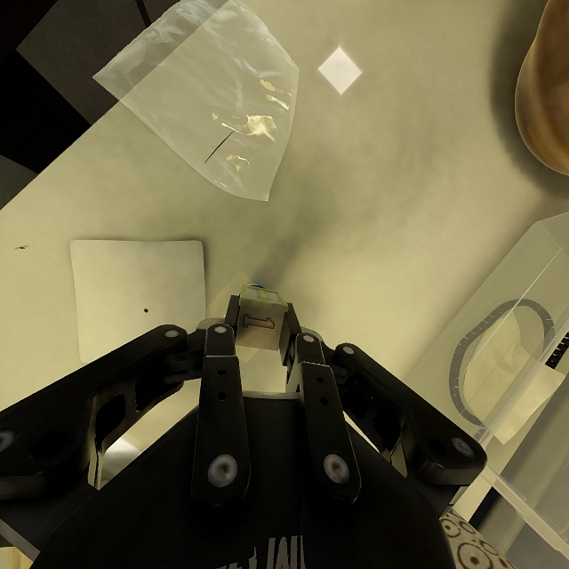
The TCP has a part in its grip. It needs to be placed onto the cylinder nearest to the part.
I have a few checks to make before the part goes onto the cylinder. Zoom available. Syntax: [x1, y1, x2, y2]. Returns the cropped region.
[210, 250, 310, 350]
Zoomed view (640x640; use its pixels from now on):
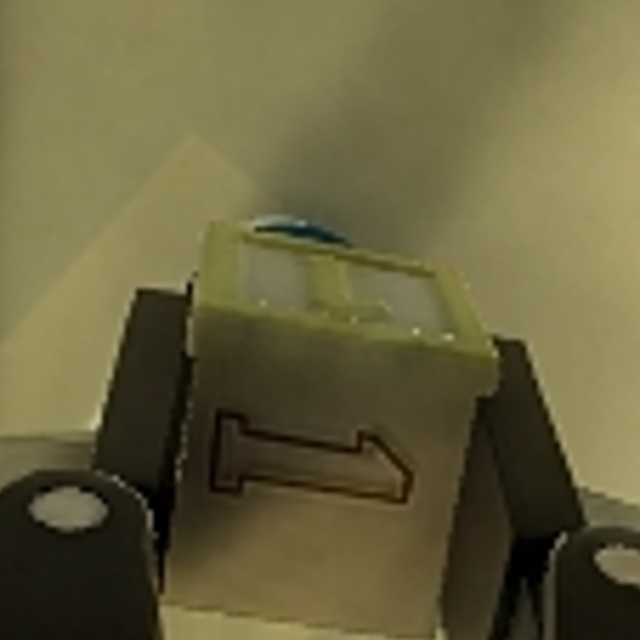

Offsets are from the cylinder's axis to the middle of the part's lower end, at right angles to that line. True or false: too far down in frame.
True

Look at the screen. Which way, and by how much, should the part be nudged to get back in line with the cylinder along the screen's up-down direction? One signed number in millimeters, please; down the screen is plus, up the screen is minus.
-1.9 mm

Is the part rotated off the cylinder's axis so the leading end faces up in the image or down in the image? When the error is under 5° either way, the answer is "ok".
up

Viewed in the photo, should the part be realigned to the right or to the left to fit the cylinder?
Left

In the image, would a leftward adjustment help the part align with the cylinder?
Yes

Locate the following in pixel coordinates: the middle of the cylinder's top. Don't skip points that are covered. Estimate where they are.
(286, 330)

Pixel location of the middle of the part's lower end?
(310, 369)

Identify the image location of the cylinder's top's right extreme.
(394, 328)

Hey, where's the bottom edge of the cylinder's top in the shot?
(286, 438)

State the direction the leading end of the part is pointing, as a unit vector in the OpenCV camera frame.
[-0.15, -0.24, 0.96]

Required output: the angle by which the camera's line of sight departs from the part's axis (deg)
19.8°

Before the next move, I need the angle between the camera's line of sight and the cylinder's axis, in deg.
5.7°

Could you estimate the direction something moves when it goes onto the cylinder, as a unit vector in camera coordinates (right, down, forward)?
[-0.17, -0.02, 0.99]

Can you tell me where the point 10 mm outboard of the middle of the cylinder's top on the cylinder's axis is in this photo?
(288, 337)

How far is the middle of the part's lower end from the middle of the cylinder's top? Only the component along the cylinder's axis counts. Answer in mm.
Hard to tell when looking along the axis: about 17 to 37 mm. A side view would settle it.

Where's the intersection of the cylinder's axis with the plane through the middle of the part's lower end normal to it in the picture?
(294, 353)

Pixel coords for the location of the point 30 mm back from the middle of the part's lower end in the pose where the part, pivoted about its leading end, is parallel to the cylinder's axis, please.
(326, 408)

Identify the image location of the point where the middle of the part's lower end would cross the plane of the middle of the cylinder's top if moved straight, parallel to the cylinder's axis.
(299, 344)

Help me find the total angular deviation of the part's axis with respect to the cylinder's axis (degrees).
12.8°
